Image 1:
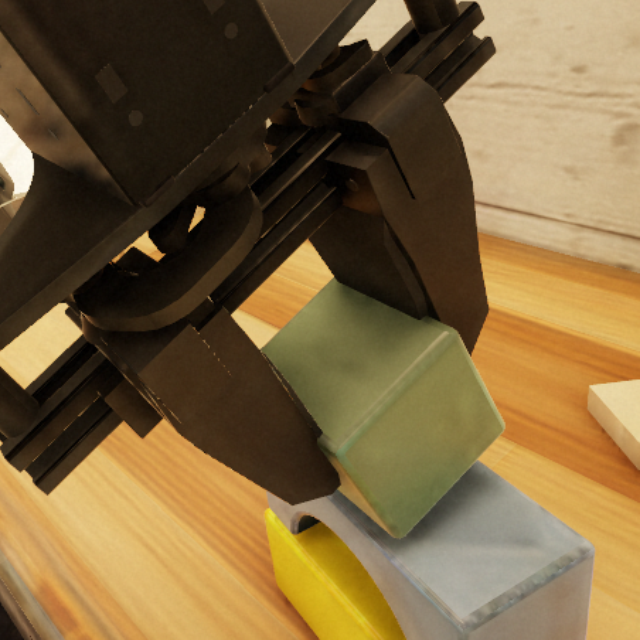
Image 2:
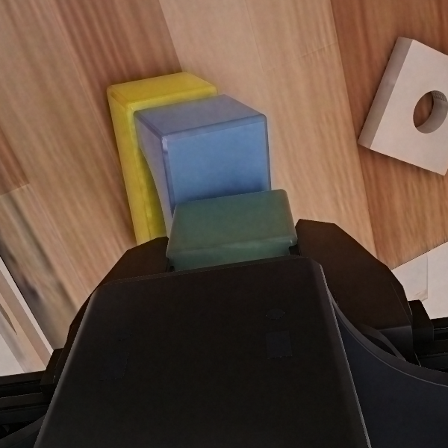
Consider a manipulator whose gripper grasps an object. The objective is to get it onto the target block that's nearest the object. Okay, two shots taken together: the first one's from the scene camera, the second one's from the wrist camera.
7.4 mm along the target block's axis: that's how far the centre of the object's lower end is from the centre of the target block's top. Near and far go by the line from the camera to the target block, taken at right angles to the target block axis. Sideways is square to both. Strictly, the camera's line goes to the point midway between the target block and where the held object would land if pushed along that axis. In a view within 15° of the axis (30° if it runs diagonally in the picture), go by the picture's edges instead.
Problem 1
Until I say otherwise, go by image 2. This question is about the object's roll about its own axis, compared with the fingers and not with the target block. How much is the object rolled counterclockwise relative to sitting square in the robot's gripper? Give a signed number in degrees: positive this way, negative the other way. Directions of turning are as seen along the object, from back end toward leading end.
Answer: -0.6
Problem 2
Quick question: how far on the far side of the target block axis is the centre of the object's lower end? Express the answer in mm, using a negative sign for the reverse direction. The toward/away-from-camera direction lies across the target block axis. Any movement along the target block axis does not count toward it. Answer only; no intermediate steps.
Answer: 0.2
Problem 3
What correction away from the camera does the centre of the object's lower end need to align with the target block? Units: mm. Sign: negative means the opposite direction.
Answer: -0.2
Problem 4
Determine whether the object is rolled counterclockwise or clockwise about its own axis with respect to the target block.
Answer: Counterclockwise
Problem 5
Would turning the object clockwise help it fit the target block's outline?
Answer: Yes.
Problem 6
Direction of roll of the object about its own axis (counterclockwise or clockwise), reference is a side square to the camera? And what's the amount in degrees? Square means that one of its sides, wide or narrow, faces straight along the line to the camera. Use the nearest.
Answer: Counterclockwise, 6.5 degrees
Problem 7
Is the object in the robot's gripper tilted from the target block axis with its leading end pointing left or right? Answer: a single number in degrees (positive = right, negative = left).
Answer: 17.6
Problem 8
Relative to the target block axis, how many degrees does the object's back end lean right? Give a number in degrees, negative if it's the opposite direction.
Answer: -17.6
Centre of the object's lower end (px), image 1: (395, 443)
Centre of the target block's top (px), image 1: (396, 470)
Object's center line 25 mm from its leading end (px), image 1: (344, 366)
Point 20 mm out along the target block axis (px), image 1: (391, 391)
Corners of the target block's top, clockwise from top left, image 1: (250, 417), (354, 366), (600, 544), (462, 631)
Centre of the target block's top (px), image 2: (227, 231)
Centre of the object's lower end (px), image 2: (237, 242)
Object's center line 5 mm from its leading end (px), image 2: (238, 251)
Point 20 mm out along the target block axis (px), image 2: (257, 261)
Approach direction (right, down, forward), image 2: [-0.40, -0.41, 0.82]
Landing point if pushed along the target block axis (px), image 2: (227, 232)
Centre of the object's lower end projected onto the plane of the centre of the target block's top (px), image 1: (397, 471)
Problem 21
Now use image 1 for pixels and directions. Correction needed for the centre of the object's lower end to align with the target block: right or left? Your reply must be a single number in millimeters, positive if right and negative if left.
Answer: -0.2
